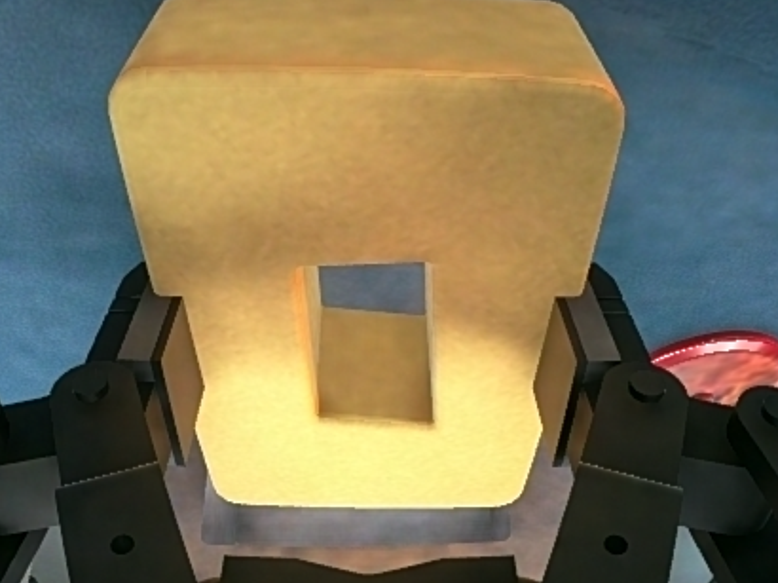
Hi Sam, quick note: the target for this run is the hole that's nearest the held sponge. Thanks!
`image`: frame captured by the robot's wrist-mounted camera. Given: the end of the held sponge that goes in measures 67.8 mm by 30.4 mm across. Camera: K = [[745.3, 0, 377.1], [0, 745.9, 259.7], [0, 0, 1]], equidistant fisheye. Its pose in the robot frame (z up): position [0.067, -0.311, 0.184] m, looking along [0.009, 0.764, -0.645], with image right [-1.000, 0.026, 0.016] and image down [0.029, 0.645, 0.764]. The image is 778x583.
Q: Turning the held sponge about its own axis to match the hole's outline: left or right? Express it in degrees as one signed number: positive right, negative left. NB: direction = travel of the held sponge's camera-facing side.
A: 0
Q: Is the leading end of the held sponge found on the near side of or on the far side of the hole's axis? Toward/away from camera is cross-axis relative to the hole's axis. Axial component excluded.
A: Far side
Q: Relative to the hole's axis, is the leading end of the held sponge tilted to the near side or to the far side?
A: Near side
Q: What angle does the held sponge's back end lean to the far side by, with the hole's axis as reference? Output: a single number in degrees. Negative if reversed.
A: 7
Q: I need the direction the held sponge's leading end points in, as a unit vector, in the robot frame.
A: [0.07, 0.99, 0.14]
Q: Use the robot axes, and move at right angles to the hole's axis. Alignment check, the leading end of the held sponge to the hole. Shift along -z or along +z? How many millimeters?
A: +z, 4.5 mm
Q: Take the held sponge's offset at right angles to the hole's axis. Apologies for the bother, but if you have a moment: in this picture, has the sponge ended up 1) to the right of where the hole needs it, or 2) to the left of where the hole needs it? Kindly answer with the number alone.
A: 1
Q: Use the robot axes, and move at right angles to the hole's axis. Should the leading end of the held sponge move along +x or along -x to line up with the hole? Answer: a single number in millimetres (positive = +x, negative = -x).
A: 2.9
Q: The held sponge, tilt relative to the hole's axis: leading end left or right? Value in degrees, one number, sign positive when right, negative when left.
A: -6
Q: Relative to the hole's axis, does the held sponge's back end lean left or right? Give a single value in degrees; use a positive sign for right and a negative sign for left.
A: 6
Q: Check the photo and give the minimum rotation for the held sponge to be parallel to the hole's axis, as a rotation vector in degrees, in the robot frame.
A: [-8, 0, 5]
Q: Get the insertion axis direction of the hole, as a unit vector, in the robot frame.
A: [-0.01, 1.00, 0.00]
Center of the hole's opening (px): (354, 479)
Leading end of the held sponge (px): (365, 453)
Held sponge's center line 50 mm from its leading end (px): (374, 300)
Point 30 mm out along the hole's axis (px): (344, 420)
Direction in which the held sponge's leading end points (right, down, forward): [-0.04, 0.74, 0.67]
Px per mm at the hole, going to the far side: 3.9
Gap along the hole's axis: 4.6 mm
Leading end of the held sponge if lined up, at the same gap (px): (353, 471)
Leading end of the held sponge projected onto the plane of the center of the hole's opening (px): (366, 462)
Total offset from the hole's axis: 5.4 mm
